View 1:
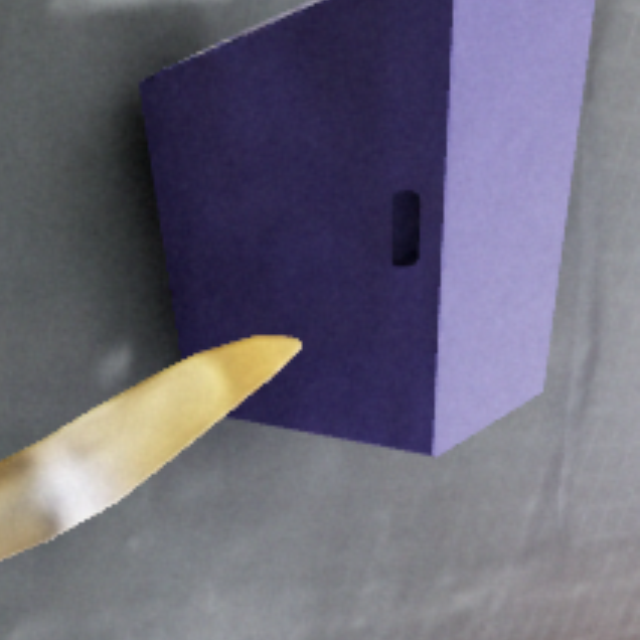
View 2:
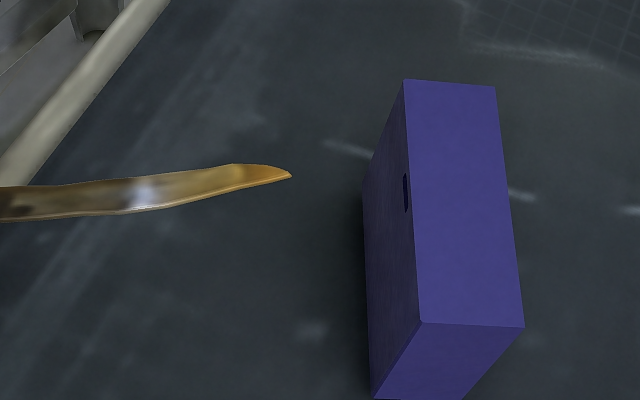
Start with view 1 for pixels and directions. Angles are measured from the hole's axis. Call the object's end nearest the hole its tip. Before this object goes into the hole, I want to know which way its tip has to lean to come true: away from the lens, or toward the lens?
Away from the lens

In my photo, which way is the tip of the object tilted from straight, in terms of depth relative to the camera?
Toward the camera

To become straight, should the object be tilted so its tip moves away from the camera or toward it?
It should be tilted so its tip moves away from the camera.

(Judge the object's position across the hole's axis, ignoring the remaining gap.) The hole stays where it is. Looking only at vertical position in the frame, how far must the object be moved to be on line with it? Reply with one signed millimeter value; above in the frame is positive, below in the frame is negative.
+5.8 mm

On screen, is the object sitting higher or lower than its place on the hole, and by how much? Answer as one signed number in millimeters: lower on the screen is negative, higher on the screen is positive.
-5.8 mm

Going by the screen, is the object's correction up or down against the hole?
The correction is up on the screen.

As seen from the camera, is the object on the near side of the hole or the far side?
near

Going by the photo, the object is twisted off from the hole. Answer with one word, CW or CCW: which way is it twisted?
CCW

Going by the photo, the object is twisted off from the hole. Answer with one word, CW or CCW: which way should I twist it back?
CW
